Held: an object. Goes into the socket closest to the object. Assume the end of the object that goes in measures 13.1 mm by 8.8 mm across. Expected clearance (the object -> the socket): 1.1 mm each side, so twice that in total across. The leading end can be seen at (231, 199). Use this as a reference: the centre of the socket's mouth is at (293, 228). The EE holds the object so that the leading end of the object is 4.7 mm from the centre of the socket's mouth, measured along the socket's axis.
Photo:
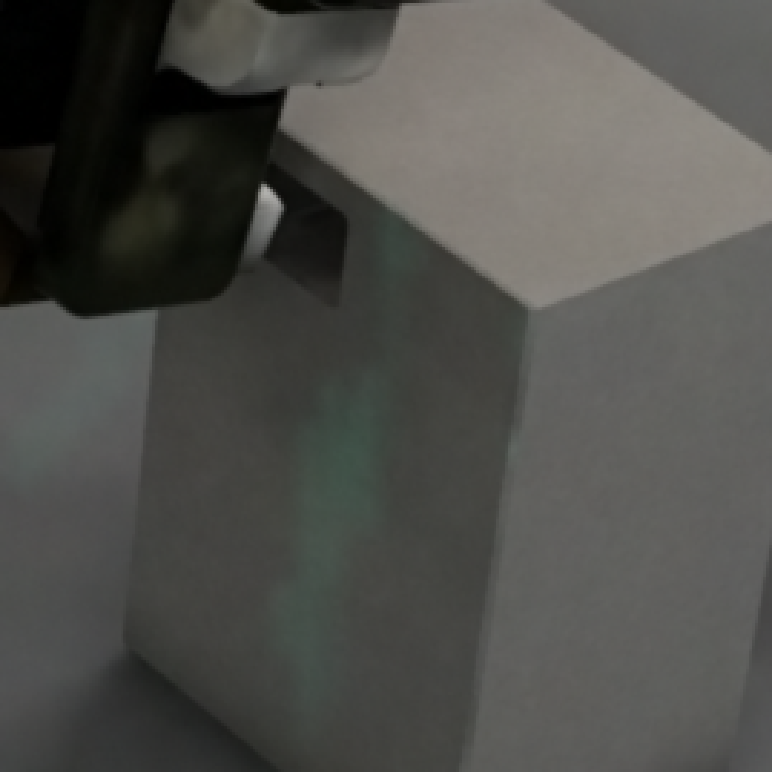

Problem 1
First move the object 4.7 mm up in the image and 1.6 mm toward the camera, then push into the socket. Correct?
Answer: Not yet. That move goes the wrong way. Tilt the object's back end 9 degrees down in the image and 7 degrees away from the camera, pivoting on its leading end. Twist it 10 degrees counterclockwise, as seen from its back end. Move the object 4.7 mm down in the image and 1.6 mm toward the camera. Then push it straight in.

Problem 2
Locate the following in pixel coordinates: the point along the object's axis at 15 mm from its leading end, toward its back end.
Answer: (112, 214)

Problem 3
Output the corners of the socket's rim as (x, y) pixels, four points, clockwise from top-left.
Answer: (249, 145), (349, 218), (337, 312), (238, 239)

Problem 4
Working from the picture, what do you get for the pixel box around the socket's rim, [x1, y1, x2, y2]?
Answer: [238, 145, 349, 312]

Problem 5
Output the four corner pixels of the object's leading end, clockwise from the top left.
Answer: (208, 123), (285, 205), (253, 275), (177, 192)

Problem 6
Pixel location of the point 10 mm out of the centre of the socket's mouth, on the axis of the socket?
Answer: (213, 256)

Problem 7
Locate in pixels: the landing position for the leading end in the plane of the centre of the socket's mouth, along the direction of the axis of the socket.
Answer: (268, 186)

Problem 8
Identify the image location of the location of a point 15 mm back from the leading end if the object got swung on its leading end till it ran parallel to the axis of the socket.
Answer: (108, 241)
